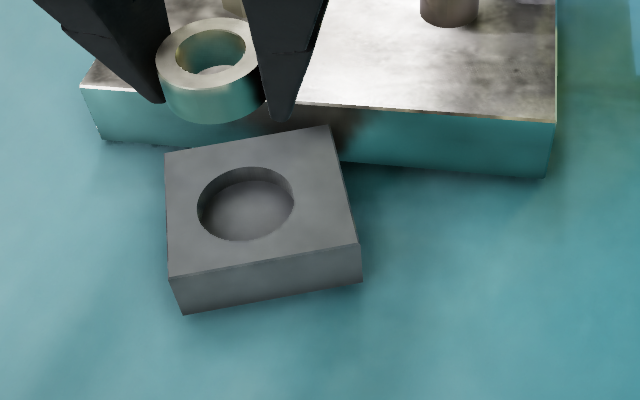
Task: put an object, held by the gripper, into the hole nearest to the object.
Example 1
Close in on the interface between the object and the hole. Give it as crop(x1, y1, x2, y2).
crop(100, 0, 480, 380)
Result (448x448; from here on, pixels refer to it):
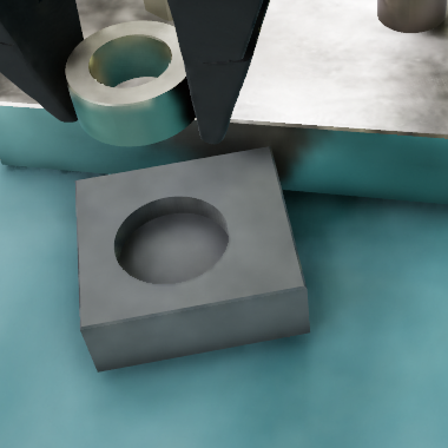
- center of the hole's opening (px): [171, 238]
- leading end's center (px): [140, 102]
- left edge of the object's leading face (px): [77, 117]
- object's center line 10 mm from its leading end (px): [130, 62]
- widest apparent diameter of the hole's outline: 117 px
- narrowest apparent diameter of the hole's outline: 86 px
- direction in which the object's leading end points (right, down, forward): [0.08, 0.64, 0.76]
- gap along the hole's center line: 48.0 mm
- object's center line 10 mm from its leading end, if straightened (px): [130, 61]
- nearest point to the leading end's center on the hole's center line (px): [132, 82]
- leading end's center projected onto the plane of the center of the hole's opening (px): [178, 258]
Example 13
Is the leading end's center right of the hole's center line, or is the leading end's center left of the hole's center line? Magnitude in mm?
0.5 mm right
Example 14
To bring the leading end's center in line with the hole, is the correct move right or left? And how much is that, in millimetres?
0.5 mm left
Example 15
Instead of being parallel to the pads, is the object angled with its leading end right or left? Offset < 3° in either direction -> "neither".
neither
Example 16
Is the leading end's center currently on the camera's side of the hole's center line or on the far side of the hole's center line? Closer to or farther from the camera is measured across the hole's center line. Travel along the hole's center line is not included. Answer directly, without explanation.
camera's side
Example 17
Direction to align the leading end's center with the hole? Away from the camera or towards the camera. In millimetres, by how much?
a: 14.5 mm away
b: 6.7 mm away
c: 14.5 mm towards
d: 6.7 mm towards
b
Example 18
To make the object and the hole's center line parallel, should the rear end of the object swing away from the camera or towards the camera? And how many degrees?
1° away
